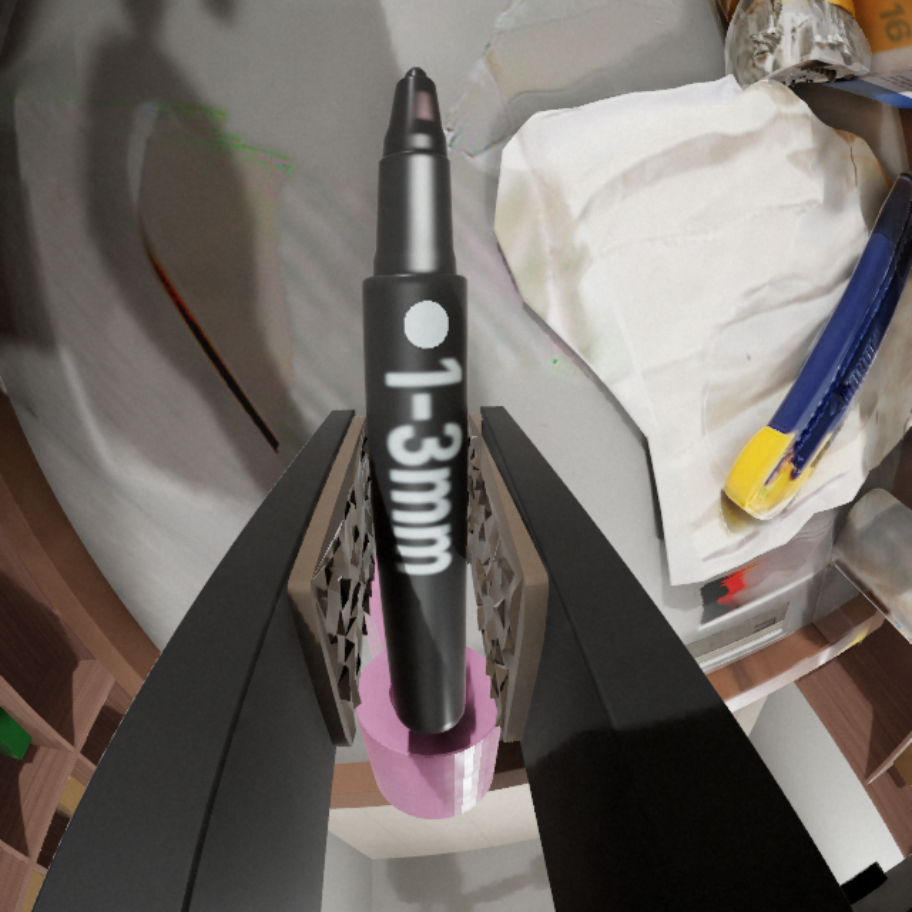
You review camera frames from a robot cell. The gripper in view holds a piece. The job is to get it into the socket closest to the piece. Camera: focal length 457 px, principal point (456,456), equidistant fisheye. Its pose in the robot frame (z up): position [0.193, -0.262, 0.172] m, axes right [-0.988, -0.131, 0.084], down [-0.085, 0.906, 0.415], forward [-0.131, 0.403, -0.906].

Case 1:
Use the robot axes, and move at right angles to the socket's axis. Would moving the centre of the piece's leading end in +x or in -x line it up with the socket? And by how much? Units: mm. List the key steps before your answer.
Move right ≈ 0.1 mm, along [-0.99, -0.12, 0.00]
Move away from the camera ≈ 7.5 mm, along [0.00, 0.00, -1.00]
x: 0.1 × -0.99 + 7.5 × 0.0 = -0.1 mm
Final answer: -x, 0.1 mm

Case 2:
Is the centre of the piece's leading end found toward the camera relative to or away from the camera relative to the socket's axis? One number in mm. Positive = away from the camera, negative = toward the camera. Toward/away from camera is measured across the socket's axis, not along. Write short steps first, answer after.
Leading end at (429,710), socket at (429,691)
Gap along the axis ≈ 2.6 mm
Pushed straight in, it lands at (430,716)
Its miss has a component of 25.1 px toward the camera
Scale that way ≈ 3.37 px/mm
Offset = 25.1 / 3.37 = 7.4 mm
Final answer: -7.4

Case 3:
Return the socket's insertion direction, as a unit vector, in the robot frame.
[-0.12, 0.99, 0.00]

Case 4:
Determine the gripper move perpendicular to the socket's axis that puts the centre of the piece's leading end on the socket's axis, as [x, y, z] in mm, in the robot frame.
[0.0, 0.0, -7.5]

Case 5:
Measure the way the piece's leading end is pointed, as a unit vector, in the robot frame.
[-0.12, 0.99, 0.11]

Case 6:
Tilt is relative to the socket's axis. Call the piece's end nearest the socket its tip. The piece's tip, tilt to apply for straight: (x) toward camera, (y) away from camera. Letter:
y

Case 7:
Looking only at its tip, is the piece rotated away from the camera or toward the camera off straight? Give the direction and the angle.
Toward the camera, 6°

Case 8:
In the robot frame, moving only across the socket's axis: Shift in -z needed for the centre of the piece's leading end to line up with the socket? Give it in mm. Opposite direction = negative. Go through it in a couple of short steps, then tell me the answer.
Move right ≈ 0.1 mm, along [-0.99, -0.12, 0.00]
Move away from the camera ≈ 7.5 mm, along [0.00, 0.00, -1.00]
z: 0.1 × 0.0 + 7.5 × -1.0 = -7.5 mm
Final answer: 7.5
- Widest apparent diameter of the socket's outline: 80 px
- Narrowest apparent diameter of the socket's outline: 62 px
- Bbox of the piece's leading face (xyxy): [396, 687, 463, 736]
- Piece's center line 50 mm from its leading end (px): (420,513)
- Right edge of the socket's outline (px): (469,689)
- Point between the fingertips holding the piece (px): (419,480)
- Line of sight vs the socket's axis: 36°
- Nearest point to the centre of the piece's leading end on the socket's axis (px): (428,685)
